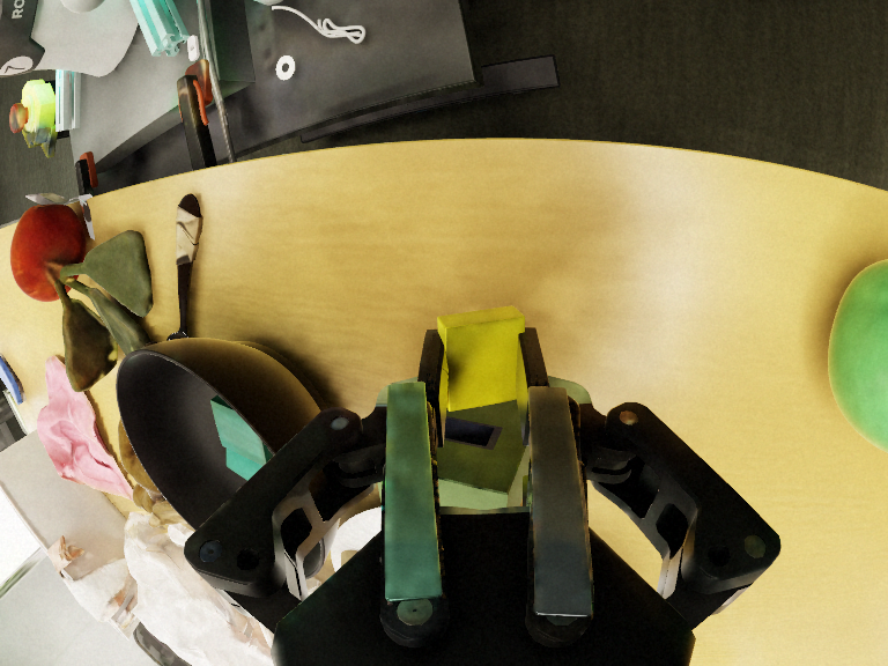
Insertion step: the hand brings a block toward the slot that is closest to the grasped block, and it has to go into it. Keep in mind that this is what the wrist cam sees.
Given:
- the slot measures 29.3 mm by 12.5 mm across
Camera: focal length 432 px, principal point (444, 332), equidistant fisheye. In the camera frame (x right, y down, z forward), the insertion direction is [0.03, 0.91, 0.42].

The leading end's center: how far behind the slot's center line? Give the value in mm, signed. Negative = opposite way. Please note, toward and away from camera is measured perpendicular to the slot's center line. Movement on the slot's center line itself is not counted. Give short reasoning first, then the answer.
Leading end at (481, 398), slot at (455, 429)
Gap along the axis ≈ 19.3 mm
Pushed straight in, it lands at (480, 439)
Its miss has a component of 9.3 px toward the viewer
Scale that way ≈ 1.54 px/mm
Offset = 9.3 / 1.54 = 6.0 mm
Final answer: -6.0
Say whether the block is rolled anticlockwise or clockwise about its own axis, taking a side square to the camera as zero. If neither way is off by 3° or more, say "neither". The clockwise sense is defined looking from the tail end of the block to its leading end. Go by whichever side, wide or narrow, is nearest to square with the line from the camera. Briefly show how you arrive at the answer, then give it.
Across its leading end, its midline runs from (444, 404) to (516, 392)
Square to the camera, that would run from (443, 398) to (518, 398)
So it's rolled about 18° anticlockwise
Final answer: anticlockwise
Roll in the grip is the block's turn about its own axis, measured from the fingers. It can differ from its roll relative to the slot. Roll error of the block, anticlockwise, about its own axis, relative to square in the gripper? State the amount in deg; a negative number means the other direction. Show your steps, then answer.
Across its leading end, its midline runs from (444, 404) to (516, 392)
Square in the fingers, that would run from (443, 398) to (518, 397)
So it's rolled about 17° anticlockwise
Final answer: 17
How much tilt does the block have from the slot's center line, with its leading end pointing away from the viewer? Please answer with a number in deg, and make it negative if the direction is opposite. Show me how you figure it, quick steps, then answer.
If it were straight, the block would be seen about 56° from end-on
It's seen about 58° from end-on
Its tail end leans 58 - 56 = 2° away from the viewer, so its leading end points toward the viewer
Final answer: -2
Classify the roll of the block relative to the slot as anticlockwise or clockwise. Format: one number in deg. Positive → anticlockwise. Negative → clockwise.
36
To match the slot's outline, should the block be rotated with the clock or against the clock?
with
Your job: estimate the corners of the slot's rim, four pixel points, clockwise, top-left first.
(429, 414), (494, 428), (485, 446), (416, 431)
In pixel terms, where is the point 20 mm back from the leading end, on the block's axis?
(481, 349)
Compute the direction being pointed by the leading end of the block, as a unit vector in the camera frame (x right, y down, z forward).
[0.04, 0.92, 0.40]
